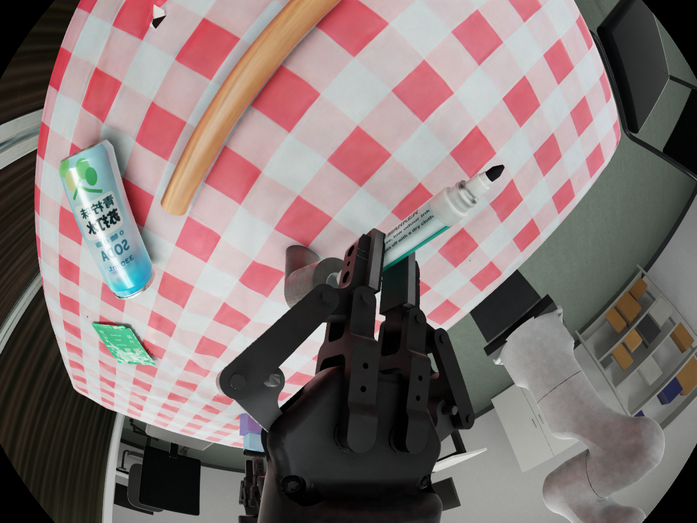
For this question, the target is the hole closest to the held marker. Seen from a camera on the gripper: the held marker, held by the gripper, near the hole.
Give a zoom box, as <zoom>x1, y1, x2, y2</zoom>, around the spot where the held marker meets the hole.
<zoom>310, 220, 450, 360</zoom>
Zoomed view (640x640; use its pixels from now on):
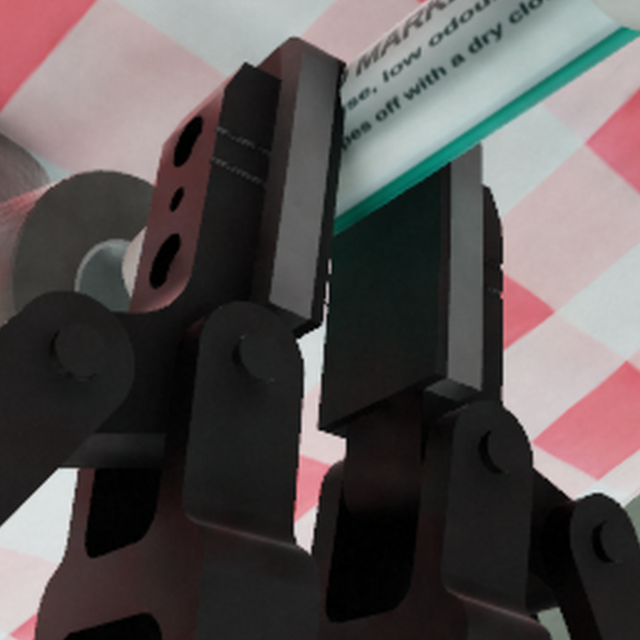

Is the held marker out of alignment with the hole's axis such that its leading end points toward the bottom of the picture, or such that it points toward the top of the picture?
down

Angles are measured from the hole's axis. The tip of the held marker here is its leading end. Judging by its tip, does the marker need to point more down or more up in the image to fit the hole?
up

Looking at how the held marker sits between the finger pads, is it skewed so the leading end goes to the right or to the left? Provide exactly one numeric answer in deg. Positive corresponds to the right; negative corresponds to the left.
0.0

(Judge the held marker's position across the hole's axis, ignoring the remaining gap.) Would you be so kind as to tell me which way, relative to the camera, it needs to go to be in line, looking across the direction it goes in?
Away from the camera

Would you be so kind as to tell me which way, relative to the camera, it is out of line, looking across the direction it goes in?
Toward the camera

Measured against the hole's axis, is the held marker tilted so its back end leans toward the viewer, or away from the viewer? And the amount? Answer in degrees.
toward, 4.8°

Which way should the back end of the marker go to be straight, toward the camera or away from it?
Away from the camera, by 4.8°.
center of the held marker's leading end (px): (164, 279)
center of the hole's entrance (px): (123, 296)
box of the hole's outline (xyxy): [79, 244, 164, 349]
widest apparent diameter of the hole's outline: 106 px
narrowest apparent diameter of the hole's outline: 83 px
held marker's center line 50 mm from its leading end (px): (365, 135)
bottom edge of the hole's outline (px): (135, 348)
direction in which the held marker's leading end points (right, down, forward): [-0.49, 0.40, 0.77]
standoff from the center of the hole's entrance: 0.0167 m
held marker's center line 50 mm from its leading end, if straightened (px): (417, 214)
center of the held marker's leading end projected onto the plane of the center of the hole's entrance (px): (101, 295)
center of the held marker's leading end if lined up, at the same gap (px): (187, 281)
